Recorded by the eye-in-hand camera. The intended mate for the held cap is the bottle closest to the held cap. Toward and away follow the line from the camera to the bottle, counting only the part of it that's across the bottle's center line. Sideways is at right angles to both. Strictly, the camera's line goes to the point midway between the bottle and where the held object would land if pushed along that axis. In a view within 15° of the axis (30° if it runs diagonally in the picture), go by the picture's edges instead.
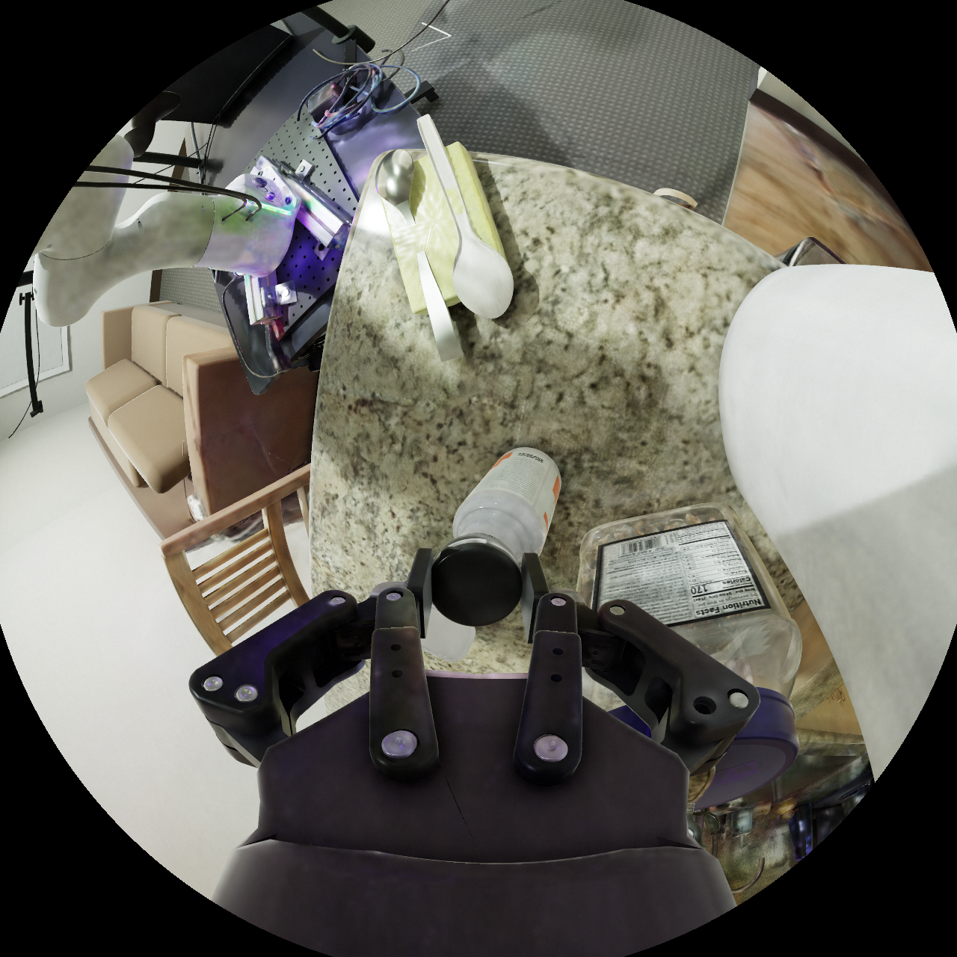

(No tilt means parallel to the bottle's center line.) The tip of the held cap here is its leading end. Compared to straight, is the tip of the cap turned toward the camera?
No
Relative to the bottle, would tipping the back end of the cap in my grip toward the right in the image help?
No
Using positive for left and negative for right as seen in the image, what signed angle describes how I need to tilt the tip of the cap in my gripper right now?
-12°
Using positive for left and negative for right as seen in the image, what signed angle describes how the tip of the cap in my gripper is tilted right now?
12°
